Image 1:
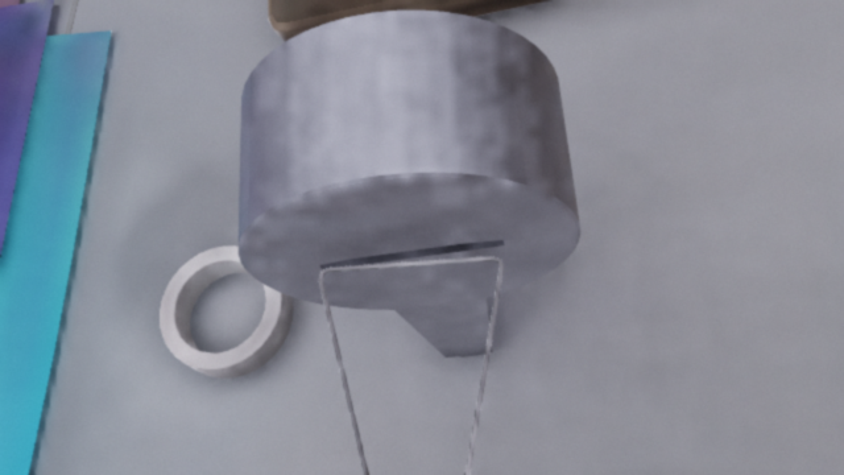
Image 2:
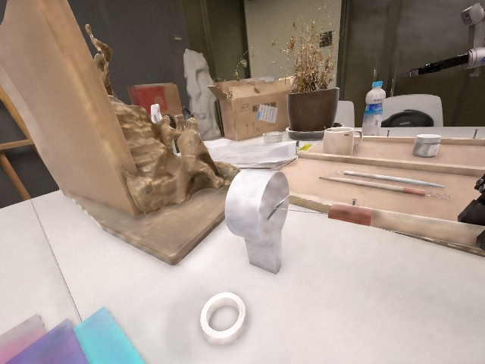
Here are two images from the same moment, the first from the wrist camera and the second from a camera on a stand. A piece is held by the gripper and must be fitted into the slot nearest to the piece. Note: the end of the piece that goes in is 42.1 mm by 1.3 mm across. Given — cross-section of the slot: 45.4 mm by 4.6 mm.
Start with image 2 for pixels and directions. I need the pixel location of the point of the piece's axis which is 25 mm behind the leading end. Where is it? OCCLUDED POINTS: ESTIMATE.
(304, 205)
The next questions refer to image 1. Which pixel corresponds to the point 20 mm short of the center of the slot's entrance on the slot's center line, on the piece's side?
(415, 334)
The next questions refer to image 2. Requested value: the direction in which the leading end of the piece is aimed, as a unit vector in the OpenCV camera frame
[-0.83, -0.12, 0.55]
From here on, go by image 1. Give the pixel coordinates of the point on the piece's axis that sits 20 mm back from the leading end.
(414, 345)
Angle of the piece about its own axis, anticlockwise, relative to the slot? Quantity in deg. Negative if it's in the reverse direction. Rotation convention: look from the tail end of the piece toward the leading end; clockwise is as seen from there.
-8
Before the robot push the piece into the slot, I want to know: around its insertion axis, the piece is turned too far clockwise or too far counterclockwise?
Too far clockwise
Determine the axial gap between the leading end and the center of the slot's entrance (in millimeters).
5.7
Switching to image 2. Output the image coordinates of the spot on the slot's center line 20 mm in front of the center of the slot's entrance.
(294, 212)
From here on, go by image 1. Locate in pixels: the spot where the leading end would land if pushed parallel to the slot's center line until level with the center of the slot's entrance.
(409, 238)
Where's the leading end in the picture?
(410, 261)
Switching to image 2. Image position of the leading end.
(281, 201)
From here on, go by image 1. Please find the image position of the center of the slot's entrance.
(410, 254)
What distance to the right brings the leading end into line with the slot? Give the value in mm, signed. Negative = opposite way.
0.1
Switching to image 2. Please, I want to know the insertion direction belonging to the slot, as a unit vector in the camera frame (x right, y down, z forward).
[-0.83, -0.13, 0.54]
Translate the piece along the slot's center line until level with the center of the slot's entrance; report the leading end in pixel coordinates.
(276, 200)
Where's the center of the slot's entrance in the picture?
(276, 208)
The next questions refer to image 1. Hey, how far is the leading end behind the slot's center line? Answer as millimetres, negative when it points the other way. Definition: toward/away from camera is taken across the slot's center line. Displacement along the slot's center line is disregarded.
-9.7
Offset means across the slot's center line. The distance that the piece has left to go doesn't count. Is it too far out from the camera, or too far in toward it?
Too far in toward the camera, 9.7 mm.
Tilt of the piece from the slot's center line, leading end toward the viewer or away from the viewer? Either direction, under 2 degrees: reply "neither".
neither
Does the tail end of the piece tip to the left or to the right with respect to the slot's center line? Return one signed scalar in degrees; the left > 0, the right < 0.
1
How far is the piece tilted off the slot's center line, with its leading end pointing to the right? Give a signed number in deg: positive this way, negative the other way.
1
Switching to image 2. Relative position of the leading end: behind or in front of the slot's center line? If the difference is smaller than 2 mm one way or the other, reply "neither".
In front
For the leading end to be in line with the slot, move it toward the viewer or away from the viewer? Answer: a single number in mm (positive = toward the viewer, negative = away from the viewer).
-3.7
